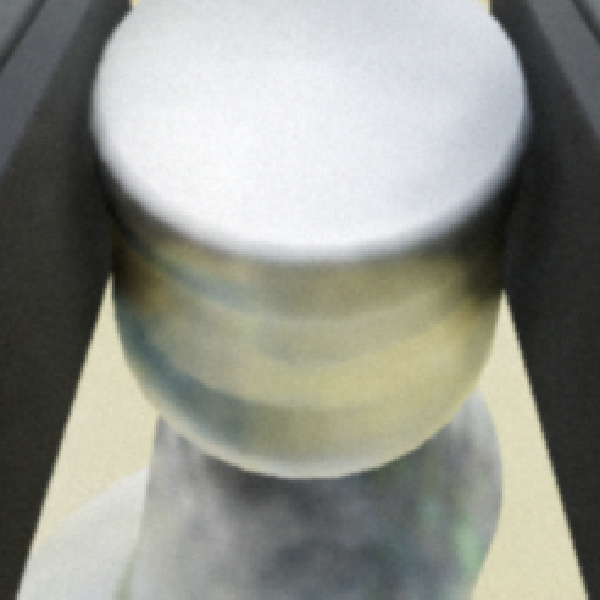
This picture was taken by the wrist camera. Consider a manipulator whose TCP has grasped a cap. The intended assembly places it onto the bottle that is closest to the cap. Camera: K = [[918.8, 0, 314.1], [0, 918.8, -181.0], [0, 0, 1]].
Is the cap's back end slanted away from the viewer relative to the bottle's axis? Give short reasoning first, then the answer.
If it were straight, the cap would be seen about 42° from end-on
It's seen about 35° from end-on
Its back end leans 42 - 35 = 7° toward the viewer, so its bottom points away from the viewer
Final answer: No
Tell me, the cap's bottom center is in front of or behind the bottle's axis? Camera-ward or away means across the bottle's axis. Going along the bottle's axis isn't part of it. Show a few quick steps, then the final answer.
Bottom at (306, 279), bottle at (331, 429)
Gap along the axis ≈ 11.0 mm
Pushed straight on, it lands at (284, 377)
Its miss has a component of 33.9 px away from the viewer
Scale that way ≈ 11.82 px/mm
Offset = 33.9 / 11.82 = 2.9 mm
Final answer: Behind
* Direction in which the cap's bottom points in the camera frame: [-0.02, 0.88, 0.47]
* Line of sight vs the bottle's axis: 36°
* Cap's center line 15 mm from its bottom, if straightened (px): (341, 125)
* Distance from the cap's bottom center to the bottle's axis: 5.4 mm
